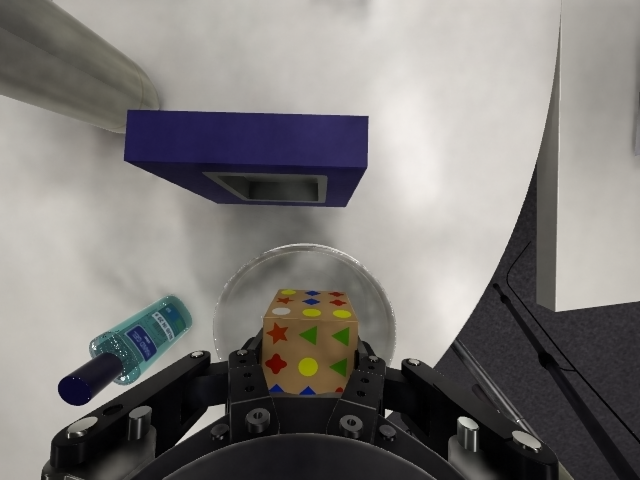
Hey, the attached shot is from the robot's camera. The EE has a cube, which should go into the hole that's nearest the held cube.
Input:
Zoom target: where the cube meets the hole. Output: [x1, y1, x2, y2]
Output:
[150, 130, 500, 480]
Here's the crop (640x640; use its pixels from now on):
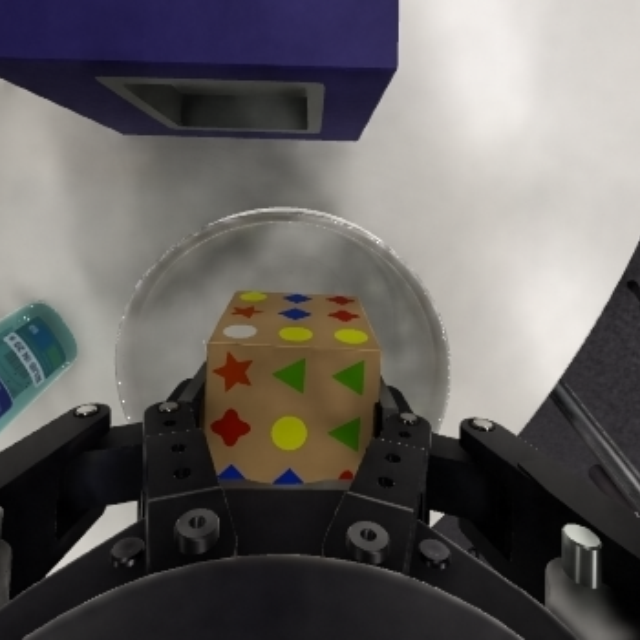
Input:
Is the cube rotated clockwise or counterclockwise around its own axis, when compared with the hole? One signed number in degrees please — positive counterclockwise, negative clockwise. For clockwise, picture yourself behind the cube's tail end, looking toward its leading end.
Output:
-2
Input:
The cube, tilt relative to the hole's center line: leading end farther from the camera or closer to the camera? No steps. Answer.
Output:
closer
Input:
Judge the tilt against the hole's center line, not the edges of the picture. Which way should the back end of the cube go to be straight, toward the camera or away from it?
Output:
Toward the camera, by 8°.
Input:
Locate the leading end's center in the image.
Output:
[295, 312]
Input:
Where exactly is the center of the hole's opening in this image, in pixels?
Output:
[230, 111]
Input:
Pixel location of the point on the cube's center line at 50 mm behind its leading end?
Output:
[291, 442]
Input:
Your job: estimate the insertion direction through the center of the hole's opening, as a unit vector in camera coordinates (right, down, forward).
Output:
[0.03, -1.00, 0.05]
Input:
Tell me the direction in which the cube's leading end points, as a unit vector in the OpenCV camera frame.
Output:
[0.04, -1.00, -0.08]
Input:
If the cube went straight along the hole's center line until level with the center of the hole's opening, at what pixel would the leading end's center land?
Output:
[302, 113]
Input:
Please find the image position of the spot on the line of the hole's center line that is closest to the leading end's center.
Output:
[222, 311]
